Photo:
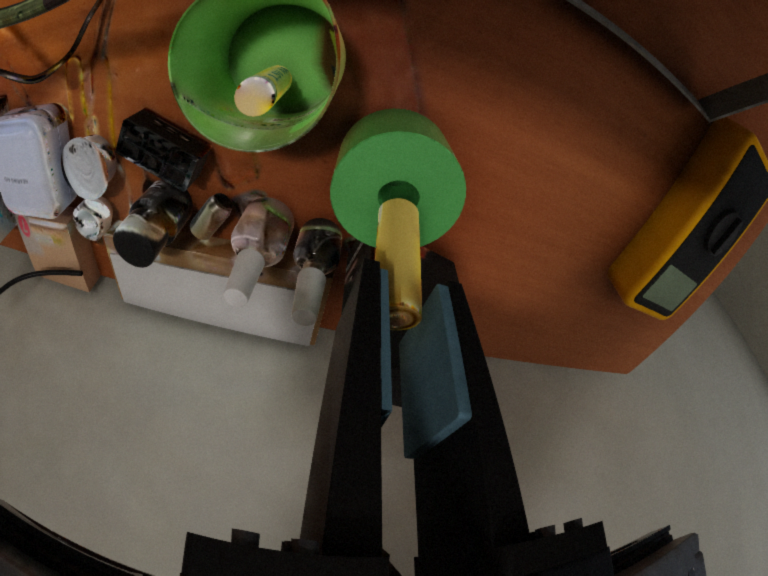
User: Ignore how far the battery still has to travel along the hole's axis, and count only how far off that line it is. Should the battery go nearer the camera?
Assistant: No
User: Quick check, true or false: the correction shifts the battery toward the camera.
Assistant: False
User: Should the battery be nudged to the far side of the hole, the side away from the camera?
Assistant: Yes
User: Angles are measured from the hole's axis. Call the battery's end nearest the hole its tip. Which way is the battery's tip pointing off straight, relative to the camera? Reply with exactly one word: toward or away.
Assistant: toward
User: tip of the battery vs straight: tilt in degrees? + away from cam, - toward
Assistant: -9°
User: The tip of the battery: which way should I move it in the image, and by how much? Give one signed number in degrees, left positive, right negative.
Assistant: 5°
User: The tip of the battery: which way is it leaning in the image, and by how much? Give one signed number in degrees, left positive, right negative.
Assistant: -5°
